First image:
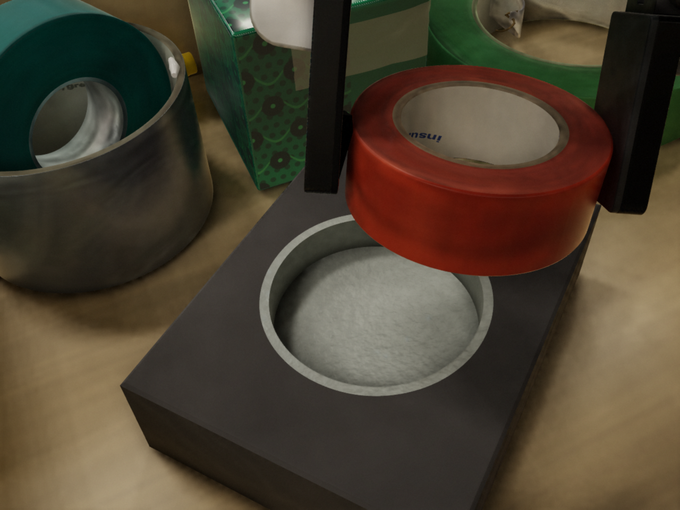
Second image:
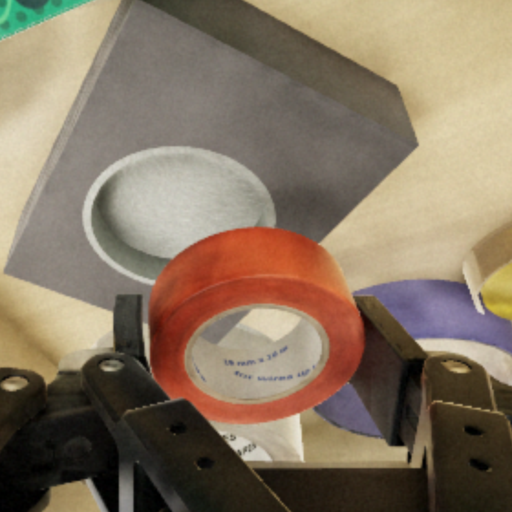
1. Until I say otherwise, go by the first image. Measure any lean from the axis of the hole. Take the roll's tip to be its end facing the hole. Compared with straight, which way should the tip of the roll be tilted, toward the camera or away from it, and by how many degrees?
Away from the camera, 9°
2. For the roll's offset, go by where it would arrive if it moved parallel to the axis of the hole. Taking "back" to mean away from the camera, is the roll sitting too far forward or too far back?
too far back
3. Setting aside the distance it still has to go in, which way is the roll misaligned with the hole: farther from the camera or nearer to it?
Farther
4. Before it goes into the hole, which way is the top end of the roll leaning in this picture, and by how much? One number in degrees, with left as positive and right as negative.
-4°
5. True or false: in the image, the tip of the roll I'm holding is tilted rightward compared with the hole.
False
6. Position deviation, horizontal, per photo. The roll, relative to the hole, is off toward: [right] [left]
Right
